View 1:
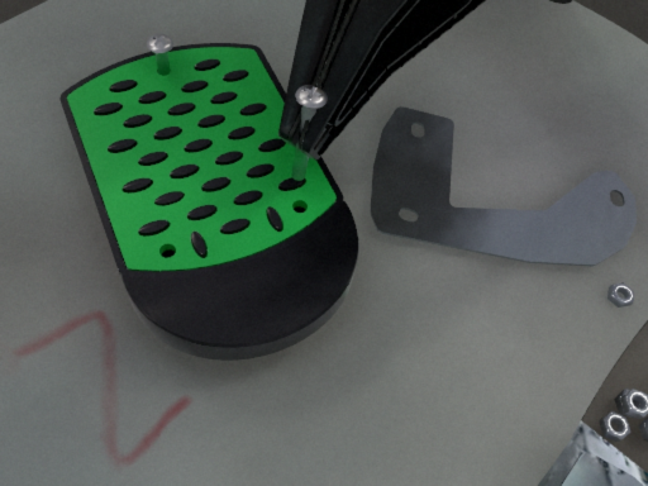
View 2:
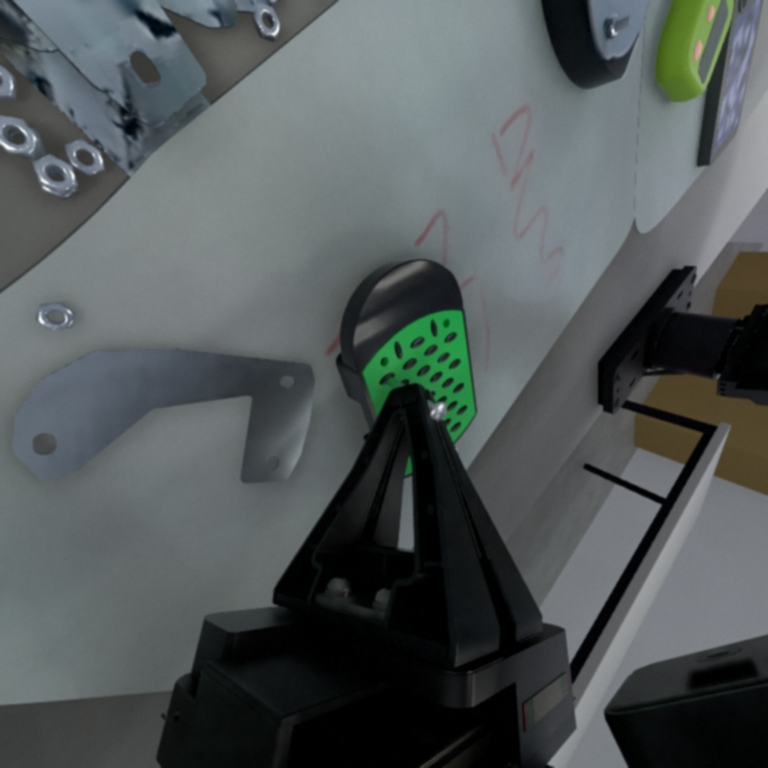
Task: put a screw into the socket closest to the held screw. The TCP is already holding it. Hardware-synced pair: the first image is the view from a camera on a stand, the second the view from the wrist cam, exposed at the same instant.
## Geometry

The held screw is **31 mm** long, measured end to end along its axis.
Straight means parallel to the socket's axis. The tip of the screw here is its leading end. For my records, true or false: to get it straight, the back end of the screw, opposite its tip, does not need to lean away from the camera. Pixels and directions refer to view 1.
True
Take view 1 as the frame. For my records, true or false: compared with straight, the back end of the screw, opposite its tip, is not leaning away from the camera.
False
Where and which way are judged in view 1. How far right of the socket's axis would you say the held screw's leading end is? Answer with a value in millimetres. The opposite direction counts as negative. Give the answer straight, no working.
-1.4
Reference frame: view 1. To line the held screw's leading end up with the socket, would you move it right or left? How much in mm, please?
right, 1.4 mm
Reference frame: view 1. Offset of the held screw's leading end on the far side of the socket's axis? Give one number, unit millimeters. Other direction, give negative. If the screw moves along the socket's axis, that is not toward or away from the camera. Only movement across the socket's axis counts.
+7.4
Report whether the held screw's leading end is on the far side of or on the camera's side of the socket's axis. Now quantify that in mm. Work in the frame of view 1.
far side, 7.4 mm
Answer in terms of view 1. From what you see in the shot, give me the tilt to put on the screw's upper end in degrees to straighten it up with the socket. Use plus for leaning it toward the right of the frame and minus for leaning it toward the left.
-3°
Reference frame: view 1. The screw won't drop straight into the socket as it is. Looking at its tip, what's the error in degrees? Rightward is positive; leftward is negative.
-3°
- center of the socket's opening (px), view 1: (300, 206)
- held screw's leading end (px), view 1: (298, 175)
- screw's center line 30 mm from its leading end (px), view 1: (311, 95)
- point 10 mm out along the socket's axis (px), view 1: (302, 185)
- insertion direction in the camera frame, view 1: [-0.09, 0.51, 0.86]
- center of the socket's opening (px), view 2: (384, 361)
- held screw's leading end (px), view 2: (390, 381)
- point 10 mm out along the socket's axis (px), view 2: (399, 368)
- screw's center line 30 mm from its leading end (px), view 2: (439, 412)
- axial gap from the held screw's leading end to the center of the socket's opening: 4.5 mm
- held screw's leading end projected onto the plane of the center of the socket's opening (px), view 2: (384, 378)
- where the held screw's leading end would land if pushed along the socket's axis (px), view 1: (297, 184)
